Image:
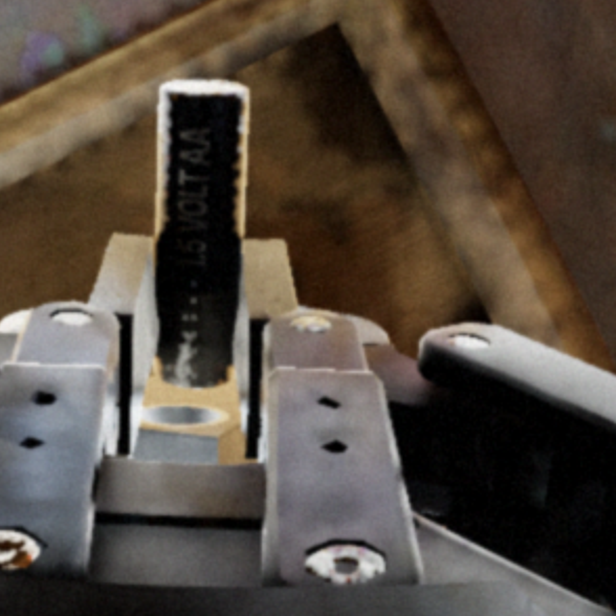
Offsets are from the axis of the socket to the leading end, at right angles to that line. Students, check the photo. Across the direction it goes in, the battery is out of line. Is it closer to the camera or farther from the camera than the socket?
Closer
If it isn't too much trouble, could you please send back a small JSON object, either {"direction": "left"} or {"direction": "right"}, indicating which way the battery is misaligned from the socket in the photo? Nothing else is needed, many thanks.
{"direction": "right"}
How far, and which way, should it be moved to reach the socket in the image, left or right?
3 mm left
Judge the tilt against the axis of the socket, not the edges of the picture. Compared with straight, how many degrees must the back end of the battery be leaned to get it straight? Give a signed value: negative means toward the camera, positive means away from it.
+15°
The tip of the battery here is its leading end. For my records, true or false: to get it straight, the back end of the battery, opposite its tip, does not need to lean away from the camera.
False
